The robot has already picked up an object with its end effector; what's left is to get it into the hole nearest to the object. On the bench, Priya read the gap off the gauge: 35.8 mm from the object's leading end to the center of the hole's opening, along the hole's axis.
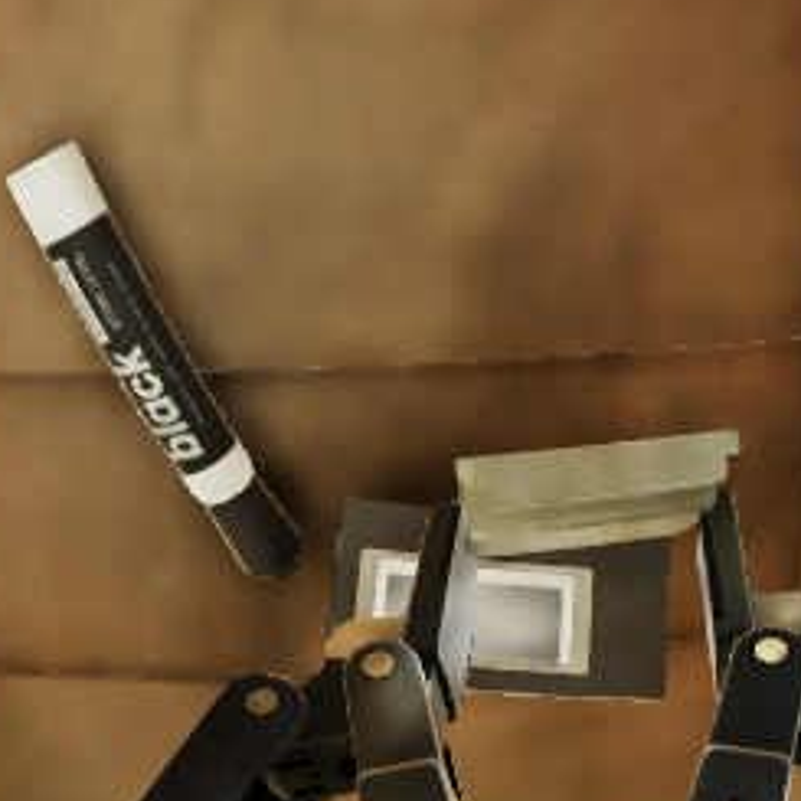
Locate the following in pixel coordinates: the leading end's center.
[569, 497]
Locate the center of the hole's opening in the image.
[473, 612]
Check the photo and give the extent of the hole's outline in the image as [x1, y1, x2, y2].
[370, 558, 573, 664]
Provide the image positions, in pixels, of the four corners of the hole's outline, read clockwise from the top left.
[379, 558], [573, 575], [569, 664], [370, 647]
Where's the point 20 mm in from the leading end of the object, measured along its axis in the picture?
[587, 501]
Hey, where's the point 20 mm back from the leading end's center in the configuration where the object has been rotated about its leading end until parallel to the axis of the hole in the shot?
[582, 472]
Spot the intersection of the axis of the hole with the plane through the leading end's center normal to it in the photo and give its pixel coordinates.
[475, 593]
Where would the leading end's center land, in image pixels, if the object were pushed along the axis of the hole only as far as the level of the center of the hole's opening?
[552, 531]
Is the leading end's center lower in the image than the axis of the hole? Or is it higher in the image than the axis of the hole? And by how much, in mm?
20 mm higher
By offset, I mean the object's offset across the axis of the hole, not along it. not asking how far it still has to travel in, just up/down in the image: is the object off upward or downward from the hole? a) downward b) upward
b
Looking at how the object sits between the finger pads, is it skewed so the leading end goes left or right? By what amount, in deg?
13 degrees left
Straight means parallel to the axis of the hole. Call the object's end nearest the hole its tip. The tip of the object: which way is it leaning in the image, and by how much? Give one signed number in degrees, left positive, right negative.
3°
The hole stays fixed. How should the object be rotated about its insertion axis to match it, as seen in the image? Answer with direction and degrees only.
clockwise 11 degrees
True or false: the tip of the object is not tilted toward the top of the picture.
False
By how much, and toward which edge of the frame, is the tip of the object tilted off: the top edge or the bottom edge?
15° toward the top edge
